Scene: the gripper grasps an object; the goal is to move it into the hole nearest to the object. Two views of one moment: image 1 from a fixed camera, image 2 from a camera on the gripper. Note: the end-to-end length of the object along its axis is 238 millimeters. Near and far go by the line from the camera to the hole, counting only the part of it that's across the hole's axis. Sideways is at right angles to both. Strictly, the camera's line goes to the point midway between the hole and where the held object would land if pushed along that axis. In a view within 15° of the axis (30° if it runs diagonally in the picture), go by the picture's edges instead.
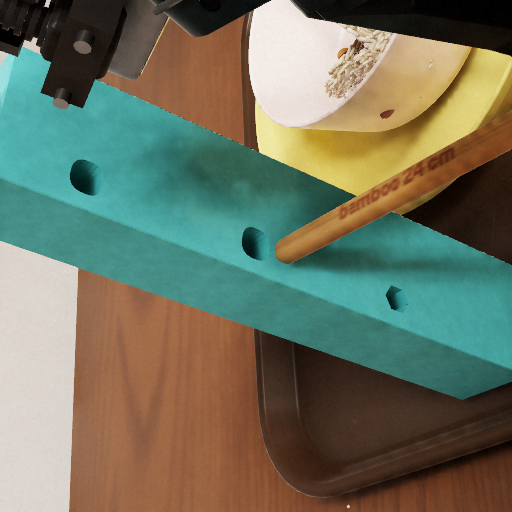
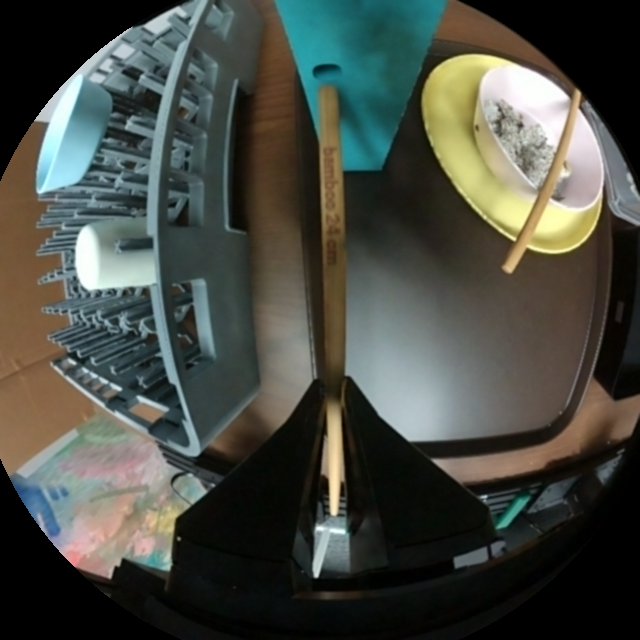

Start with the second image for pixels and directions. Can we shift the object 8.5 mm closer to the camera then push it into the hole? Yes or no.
No. Swing the object's back end 3.6 deg closer to the camera, pivoting on its leading end. Then make that move, and slide it straight in.
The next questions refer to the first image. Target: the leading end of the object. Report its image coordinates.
[282, 253]
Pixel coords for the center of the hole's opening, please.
[255, 243]
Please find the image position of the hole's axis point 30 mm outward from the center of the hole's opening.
[317, 201]
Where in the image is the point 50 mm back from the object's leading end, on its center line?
[403, 188]
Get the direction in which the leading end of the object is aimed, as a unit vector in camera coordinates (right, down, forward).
[-0.60, 0.33, 0.72]
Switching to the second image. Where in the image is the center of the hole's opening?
[327, 72]
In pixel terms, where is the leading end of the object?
[327, 88]
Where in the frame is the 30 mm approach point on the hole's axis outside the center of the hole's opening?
[332, 136]
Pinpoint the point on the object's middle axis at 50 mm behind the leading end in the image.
[332, 205]
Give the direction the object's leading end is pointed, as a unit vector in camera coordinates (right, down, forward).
[-0.03, -0.95, -0.31]
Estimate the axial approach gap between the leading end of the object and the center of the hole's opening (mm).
1.4 mm
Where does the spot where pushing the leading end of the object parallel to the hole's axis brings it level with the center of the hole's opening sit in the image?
[327, 85]
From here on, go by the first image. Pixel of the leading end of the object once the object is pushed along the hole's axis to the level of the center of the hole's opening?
[279, 255]
